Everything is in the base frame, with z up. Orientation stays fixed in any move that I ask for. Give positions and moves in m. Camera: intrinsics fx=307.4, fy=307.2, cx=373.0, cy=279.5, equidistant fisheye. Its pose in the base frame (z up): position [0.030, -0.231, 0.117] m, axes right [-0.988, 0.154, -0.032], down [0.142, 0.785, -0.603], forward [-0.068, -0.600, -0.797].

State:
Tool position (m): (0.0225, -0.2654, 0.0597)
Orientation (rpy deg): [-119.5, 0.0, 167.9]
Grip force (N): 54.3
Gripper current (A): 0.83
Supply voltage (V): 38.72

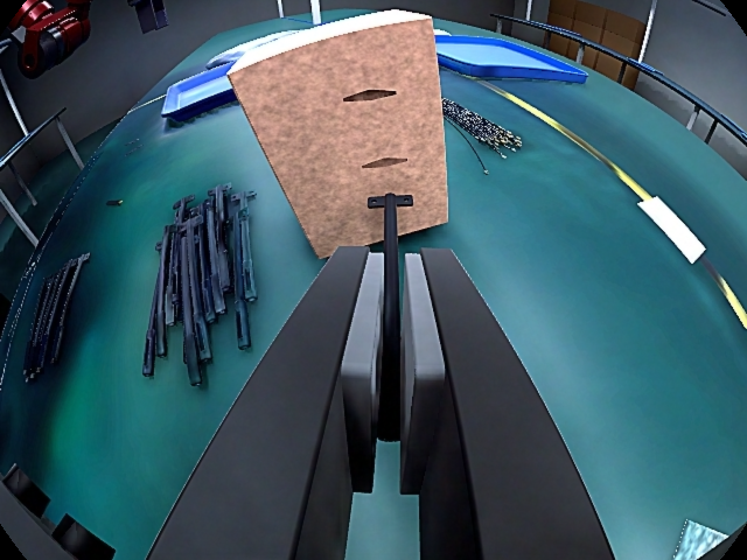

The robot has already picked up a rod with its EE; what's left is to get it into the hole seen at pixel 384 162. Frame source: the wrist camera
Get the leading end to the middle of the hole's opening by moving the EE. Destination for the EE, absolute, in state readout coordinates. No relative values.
(0.0229, -0.2746, 0.0705)
